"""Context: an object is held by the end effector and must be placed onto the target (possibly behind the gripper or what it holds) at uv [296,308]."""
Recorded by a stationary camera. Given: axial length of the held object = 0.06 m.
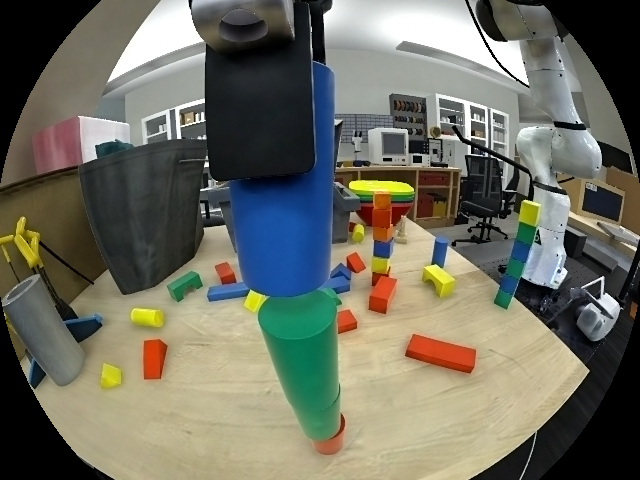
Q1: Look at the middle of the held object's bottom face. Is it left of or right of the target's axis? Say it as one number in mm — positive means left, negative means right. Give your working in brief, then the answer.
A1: Lower end at (285, 271), target at (296, 308)
Gap along the axis ≈ 16.5 mm
Pushed straight on, it lands at (292, 309)
Its miss has a component of 4.6 px left
Scale that way ≈ 2.73 px/mm
Offset = 4.6 / 2.73 = 1.7 mm
Final answer: 1.7
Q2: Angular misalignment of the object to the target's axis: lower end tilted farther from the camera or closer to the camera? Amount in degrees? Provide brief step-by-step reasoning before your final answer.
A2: If it were straight, the object would be seen about 60° from end-on
It's seen about 60° from end-on
Its upper end leans 60 - 60 = 0°
Final answer: 0°
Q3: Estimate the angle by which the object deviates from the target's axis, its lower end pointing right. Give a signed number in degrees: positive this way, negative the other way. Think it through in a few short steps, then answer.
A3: Lower end at (285, 271)
20 mm back along its center line: (282, 211)
If it were straight, that would be at (277, 211)
The difference has a component of 4.6 px right
At about 3.4 px/mm, that's 4.6 / 3.4 = 1.4 mm
Its upper end leans asin(1.4 / 20) = 4° that way, so its lower end points left
Final answer: -4
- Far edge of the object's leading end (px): (283, 251)
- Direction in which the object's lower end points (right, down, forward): [-0.01, 0.92, 0.39]
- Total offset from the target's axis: 1.7 mm
